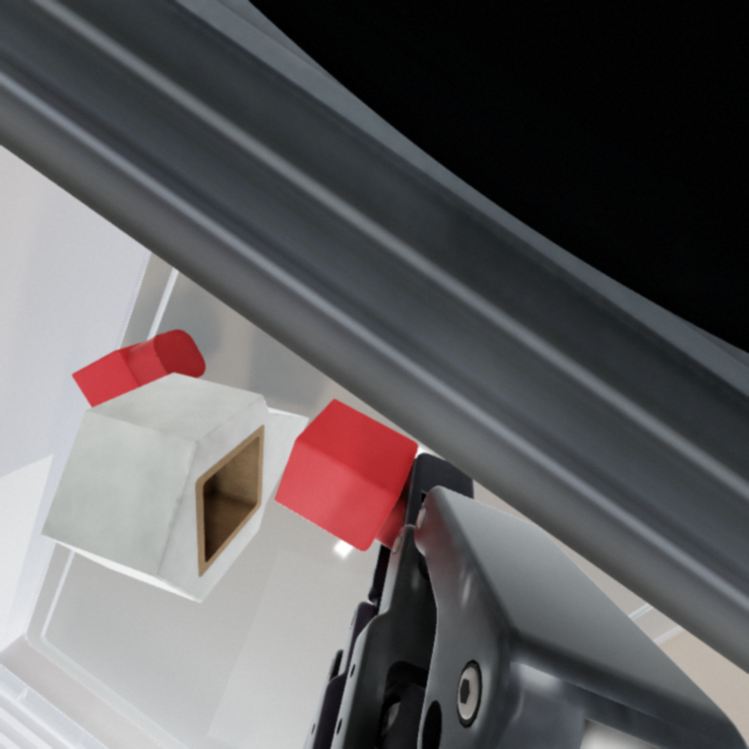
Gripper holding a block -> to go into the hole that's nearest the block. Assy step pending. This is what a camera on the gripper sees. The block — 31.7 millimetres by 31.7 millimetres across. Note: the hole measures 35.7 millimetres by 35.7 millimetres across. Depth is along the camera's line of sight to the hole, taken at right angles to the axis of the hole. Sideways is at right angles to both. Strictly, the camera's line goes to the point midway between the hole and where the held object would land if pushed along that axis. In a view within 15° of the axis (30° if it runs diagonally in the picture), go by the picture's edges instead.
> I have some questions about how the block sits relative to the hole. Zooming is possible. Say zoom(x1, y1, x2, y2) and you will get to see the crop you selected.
zoom(110, 270, 500, 660)
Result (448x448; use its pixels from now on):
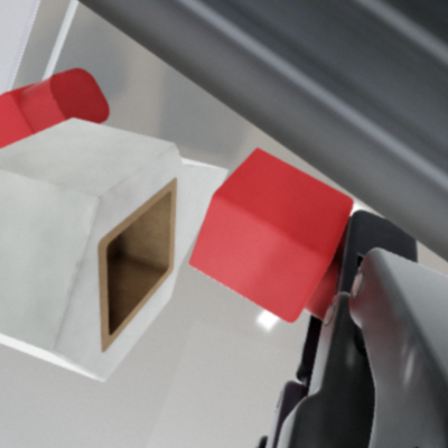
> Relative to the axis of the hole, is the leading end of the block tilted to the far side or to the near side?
near side
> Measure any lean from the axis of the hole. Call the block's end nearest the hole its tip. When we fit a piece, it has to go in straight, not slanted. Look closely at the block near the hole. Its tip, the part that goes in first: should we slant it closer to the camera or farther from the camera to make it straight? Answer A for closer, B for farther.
B
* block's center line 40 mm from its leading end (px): [331, 263]
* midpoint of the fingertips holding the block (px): [362, 255]
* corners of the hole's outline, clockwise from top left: [106, 245], [171, 188], [169, 268], [109, 338]
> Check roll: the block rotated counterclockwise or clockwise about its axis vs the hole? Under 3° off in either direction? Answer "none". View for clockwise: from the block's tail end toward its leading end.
counterclockwise
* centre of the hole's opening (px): [142, 258]
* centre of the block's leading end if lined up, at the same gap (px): [206, 278]
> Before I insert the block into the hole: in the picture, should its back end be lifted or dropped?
Lifted
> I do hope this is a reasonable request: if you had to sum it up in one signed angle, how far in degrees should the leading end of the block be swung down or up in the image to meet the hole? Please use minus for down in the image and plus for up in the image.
-12.7°
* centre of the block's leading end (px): [224, 203]
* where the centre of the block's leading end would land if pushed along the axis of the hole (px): [159, 185]
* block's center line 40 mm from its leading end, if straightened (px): [342, 235]
